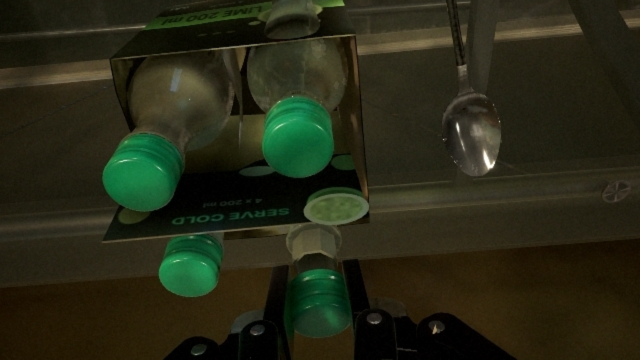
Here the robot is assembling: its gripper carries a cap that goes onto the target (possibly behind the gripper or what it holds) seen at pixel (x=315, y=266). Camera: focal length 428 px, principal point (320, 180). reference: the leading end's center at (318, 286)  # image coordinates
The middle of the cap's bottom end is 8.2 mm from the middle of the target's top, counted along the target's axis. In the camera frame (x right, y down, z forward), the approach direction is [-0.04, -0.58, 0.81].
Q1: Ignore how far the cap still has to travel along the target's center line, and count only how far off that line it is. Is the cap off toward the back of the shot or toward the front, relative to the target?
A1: Toward the back

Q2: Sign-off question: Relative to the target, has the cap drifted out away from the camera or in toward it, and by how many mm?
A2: Out away from the camera, 3.4 mm

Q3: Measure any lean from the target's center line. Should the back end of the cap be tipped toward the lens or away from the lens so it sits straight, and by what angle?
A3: Toward the lens, 6°

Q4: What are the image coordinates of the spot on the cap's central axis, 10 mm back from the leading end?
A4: (319, 307)

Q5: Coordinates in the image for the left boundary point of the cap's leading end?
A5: (288, 288)

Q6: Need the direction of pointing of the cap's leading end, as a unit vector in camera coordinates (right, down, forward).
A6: [-0.06, -0.65, 0.75]

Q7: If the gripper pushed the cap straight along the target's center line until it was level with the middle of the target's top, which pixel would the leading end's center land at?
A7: (317, 272)

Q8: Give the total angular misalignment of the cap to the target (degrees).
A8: 6
